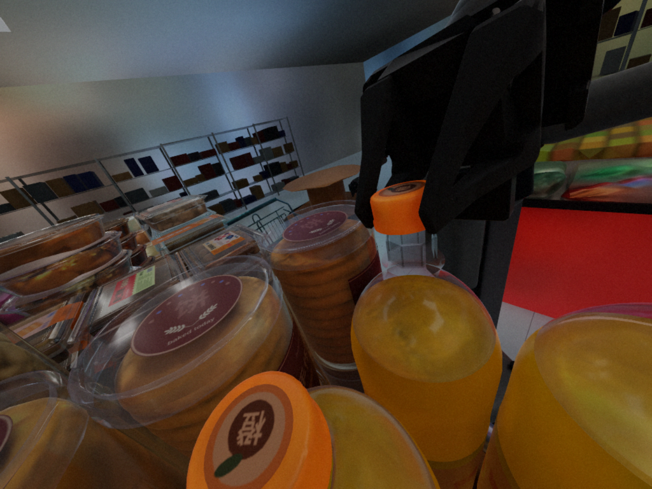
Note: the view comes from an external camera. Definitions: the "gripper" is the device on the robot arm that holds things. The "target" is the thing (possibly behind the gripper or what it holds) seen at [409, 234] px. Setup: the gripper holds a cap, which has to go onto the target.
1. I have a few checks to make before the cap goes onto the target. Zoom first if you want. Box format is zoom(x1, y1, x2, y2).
zoom(340, 140, 460, 260)
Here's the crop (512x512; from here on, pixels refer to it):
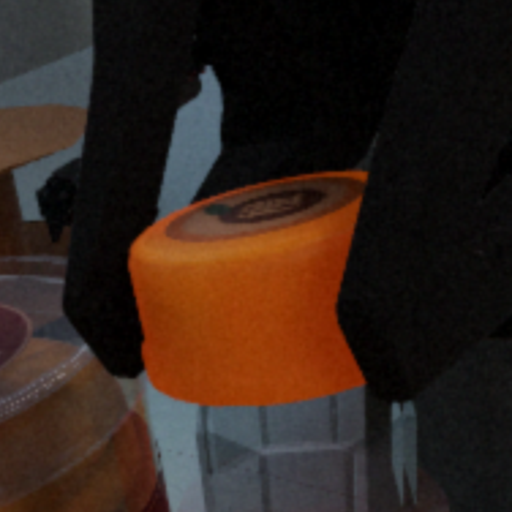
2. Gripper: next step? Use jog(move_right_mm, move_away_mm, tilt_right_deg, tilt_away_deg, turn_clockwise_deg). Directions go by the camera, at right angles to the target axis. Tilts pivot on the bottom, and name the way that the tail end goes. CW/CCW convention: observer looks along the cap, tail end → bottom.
jog(1.4, 2.1, 4, -3, 0)
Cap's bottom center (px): (282, 345)
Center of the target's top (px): (299, 405)
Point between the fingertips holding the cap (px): (214, 356)
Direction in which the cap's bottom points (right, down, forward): [0.29, 0.87, 0.39]
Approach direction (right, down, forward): [0.24, 0.85, 0.47]
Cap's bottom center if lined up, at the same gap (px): (294, 336)
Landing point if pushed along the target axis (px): (287, 414)
